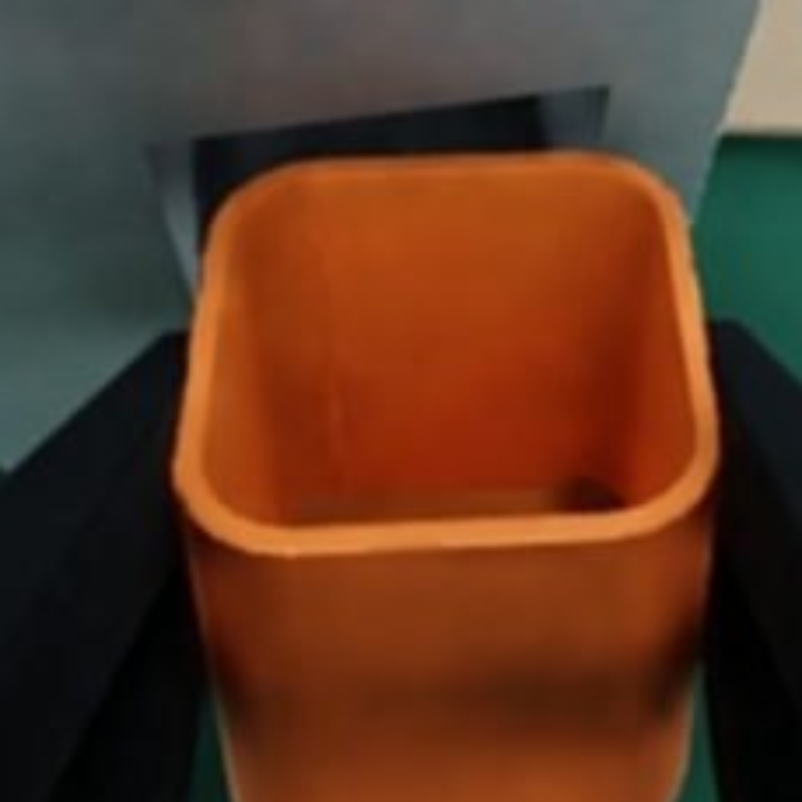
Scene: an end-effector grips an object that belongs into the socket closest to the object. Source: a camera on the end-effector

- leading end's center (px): (452, 326)
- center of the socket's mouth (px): (387, 219)
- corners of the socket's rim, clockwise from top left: (141, 145), (611, 84), (576, 276), (202, 331)
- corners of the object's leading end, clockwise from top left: (261, 157), (631, 145), (615, 469), (296, 484)
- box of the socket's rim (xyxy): [141, 84, 611, 331]
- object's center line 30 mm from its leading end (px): (457, 692)
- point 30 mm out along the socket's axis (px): (438, 617)
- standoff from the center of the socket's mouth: 9.5 mm
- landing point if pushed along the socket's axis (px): (436, 211)
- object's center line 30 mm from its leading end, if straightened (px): (515, 756)
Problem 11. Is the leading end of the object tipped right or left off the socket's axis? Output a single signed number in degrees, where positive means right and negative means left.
6.0
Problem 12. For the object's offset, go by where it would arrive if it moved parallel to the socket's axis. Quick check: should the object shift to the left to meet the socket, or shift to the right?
It should shift to the left.
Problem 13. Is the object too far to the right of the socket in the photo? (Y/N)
Y
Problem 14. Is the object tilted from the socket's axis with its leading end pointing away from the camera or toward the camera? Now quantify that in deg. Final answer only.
away, 23.9°
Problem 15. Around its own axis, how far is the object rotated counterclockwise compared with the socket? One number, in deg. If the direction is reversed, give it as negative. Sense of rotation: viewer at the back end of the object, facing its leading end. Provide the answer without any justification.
-0.1
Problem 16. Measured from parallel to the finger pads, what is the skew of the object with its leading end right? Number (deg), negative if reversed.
-1.3
